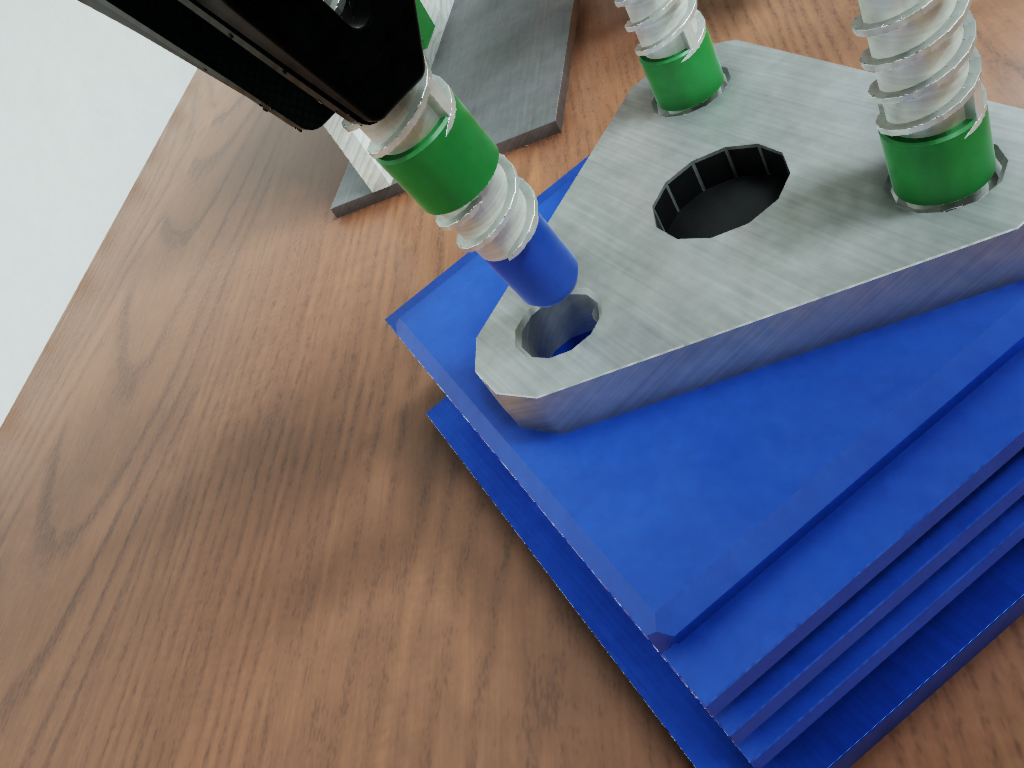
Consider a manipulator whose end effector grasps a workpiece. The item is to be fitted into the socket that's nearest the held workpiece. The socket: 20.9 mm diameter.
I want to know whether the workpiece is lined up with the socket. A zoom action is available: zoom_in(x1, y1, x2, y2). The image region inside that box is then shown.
zoom_in(400, 70, 760, 430)
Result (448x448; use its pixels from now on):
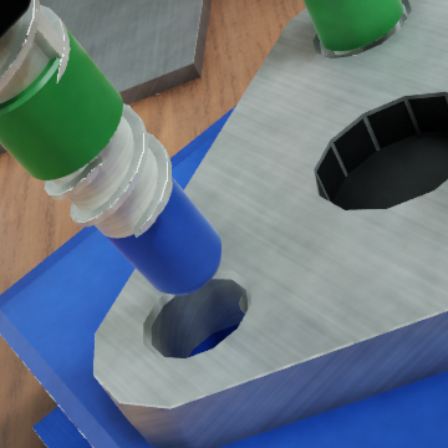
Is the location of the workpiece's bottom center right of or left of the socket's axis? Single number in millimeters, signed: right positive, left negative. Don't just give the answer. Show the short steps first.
Bottom at [192, 267], socket at [195, 313]
Gap along the axis ≈ 10.0 mm
Pushed straight in, it lands at [214, 303]
Its miss has a component of 21.4 px right
Scale that way ≈ 5.13 px/mm
Offset = 21.4 / 5.13 = 4.2 mm
=> 4.2
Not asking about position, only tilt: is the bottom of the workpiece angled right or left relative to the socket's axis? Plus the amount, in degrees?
right, 8 deg
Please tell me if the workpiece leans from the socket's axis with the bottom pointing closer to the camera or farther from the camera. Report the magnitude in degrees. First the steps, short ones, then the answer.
If it were straight, the workpiece would be seen about 55° from end-on
It's seen about 50° from end-on
Its top leans 55 - 50 = 5° closer to the camera, so its bottom points farther from the camera
=> farther, 5 deg
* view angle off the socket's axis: 53 deg
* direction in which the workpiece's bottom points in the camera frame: [0.54, 0.50, 0.68]
